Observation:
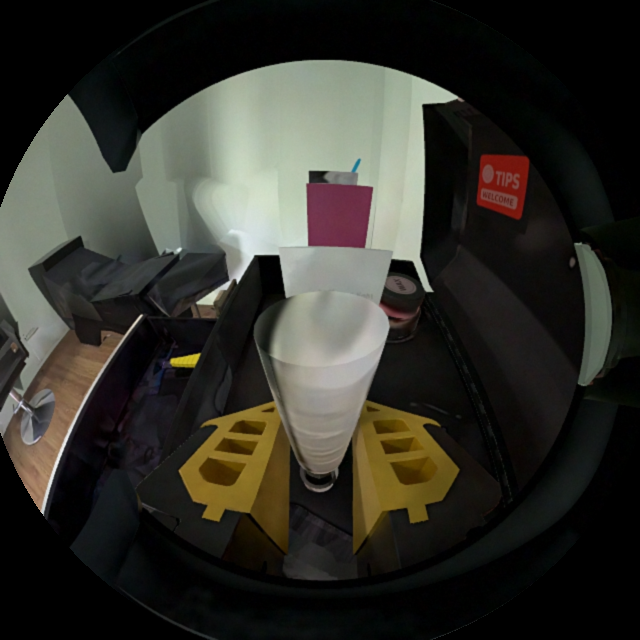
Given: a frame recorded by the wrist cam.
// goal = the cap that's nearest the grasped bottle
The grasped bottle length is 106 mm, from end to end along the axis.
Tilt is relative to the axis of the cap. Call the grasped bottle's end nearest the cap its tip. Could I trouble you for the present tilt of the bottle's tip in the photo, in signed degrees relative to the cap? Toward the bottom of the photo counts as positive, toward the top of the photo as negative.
+3°
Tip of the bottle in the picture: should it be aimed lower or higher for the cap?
higher
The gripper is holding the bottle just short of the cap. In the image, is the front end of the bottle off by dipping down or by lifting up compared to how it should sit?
down
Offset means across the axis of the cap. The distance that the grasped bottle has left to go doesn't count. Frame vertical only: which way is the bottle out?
Toward the top
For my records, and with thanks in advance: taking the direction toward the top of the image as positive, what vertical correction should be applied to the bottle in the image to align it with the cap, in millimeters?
-2 mm
